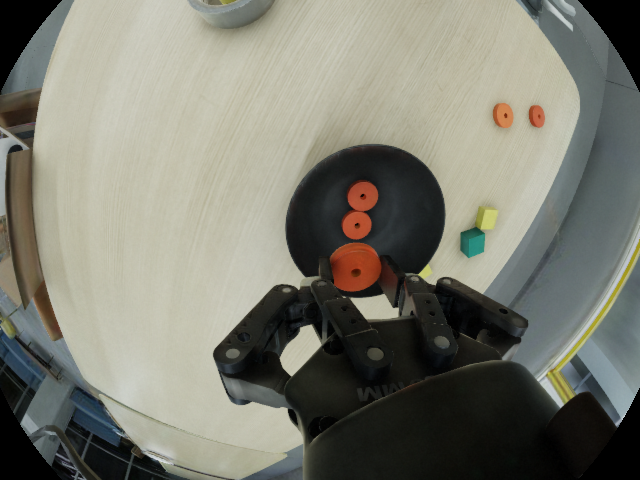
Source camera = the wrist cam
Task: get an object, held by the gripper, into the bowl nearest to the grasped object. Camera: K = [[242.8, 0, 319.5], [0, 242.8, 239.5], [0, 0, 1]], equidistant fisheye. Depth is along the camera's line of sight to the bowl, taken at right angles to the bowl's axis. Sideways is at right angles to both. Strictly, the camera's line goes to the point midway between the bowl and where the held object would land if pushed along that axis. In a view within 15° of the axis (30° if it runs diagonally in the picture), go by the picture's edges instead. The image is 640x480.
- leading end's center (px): (353, 263)
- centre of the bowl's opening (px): (371, 231)
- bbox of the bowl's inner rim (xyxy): [287, 146, 443, 296]
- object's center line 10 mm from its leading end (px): (355, 272)
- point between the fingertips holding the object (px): (353, 267)
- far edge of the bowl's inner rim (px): (396, 288)
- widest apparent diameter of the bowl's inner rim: 162 px
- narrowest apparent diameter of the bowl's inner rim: 145 px
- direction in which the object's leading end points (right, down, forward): [-0.06, -0.52, 0.85]
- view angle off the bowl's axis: 28.5 deg
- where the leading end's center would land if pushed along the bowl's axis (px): (340, 226)

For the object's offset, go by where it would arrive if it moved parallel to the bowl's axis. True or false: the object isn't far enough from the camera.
True
